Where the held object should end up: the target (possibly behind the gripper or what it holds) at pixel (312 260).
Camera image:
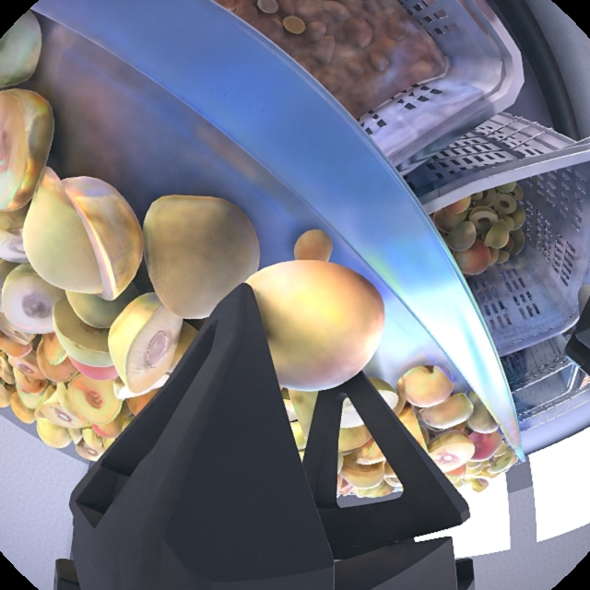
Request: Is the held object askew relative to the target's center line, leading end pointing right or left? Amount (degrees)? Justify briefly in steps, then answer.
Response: Leading end at (308, 319)
20 mm back along its center line: (307, 367)
If it were straight, that would be at (304, 367)
The difference has a component of 2.4 px right
At about 3.1 px/mm, that's 2.4 / 3.1 = 0.8 mm
Its rear end leans asin(0.8 / 20) = 2° that way, so its leading end points left
Answer: left, 2°
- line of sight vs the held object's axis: 51°
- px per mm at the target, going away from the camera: 1.7
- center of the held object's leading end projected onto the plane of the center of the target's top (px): (311, 260)
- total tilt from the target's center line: 2°
